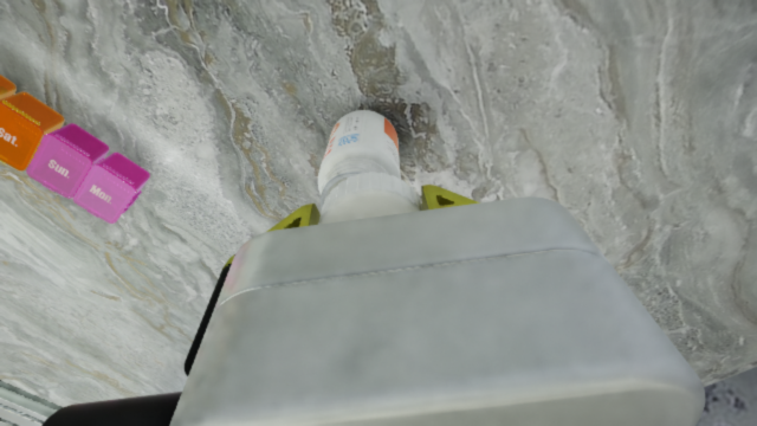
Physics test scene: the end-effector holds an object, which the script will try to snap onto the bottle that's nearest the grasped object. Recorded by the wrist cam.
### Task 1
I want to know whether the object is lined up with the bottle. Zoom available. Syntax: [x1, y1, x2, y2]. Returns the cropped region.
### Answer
[250, 90, 510, 350]
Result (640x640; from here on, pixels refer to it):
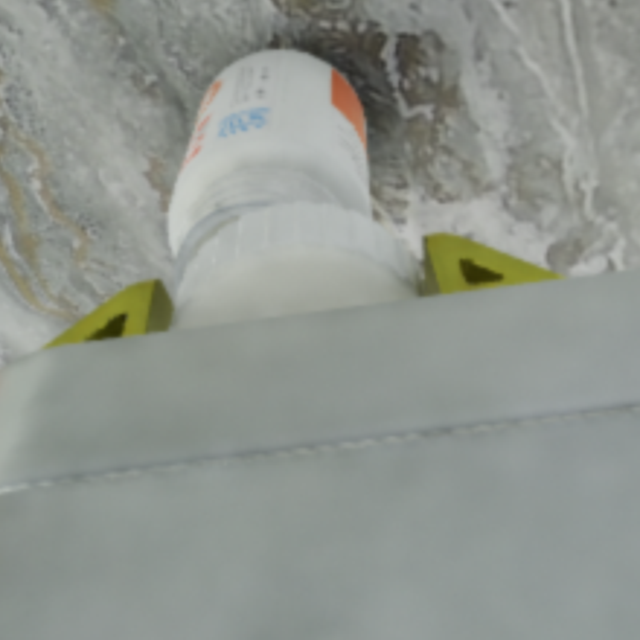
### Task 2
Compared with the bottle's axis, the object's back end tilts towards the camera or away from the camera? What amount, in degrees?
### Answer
Towards, 7.3°
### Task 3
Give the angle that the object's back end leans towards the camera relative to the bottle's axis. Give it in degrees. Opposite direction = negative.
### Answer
7.3
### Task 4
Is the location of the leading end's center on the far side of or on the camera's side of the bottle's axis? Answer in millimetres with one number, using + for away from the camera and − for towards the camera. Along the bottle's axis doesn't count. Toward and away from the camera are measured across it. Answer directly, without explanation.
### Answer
-12.7
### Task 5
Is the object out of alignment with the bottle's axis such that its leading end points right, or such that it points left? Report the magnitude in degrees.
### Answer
Left, 1.7°
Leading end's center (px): (303, 323)
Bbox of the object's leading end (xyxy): [174, 201, 431, 431]
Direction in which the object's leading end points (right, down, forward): [-0.02, -0.43, 0.90]
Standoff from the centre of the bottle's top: 30.9 mm
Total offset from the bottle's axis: 14.8 mm
